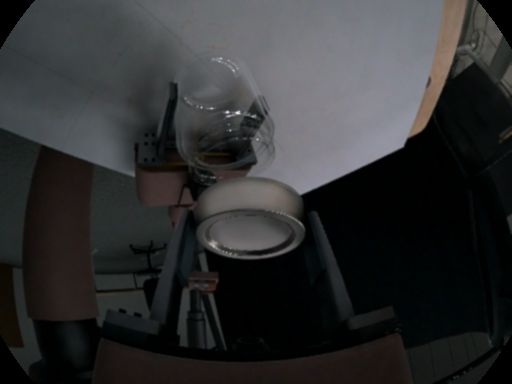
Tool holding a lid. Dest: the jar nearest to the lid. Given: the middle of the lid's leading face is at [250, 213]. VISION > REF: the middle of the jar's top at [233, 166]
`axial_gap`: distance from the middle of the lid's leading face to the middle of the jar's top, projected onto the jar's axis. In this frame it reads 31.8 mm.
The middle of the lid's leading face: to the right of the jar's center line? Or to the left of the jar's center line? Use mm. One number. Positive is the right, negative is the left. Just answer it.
+2.2
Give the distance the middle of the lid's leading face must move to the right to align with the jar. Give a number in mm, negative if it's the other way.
-2.2
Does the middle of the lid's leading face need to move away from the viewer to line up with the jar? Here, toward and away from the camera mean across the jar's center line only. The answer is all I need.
No
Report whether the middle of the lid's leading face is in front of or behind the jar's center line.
Behind
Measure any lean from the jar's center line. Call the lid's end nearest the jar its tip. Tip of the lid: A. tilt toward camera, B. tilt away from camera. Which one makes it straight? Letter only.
A
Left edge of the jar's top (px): [191, 178]
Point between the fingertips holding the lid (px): [250, 222]
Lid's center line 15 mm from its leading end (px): [250, 232]
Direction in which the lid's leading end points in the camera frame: [-0.02, -0.78, 0.63]
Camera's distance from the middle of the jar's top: 14.0 cm
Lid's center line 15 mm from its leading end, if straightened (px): [256, 233]
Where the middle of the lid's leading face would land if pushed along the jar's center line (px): [238, 173]
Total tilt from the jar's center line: 22°
